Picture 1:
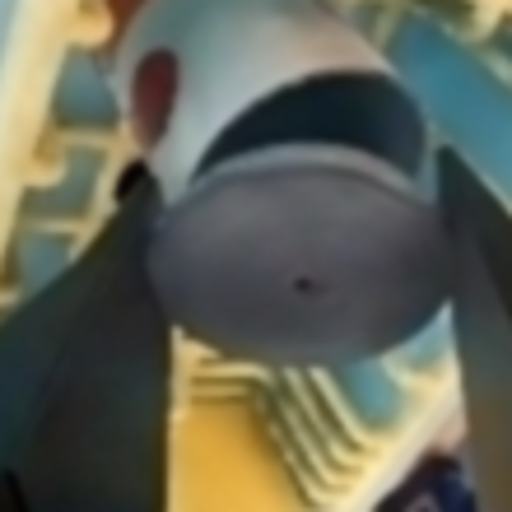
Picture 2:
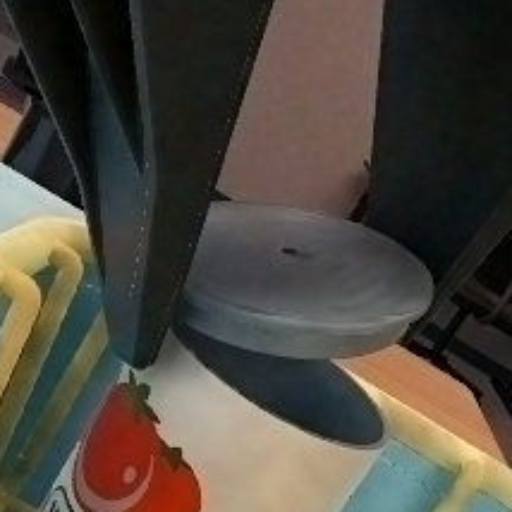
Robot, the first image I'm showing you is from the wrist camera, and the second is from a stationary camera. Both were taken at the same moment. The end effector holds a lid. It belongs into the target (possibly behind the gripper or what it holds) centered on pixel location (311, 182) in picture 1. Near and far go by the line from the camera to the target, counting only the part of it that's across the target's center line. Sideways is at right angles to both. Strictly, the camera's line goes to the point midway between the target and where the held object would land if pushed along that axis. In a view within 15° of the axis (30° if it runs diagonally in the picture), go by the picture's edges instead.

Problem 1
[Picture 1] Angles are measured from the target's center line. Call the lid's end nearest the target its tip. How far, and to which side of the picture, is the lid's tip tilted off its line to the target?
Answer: 22° to the right

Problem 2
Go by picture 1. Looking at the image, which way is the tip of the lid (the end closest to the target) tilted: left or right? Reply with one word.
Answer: right

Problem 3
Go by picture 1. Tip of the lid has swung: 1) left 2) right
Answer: 2

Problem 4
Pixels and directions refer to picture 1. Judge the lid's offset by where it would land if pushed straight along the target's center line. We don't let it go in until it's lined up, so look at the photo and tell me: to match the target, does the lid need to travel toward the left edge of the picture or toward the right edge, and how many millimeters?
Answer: Toward the right edge, 6.6 mm
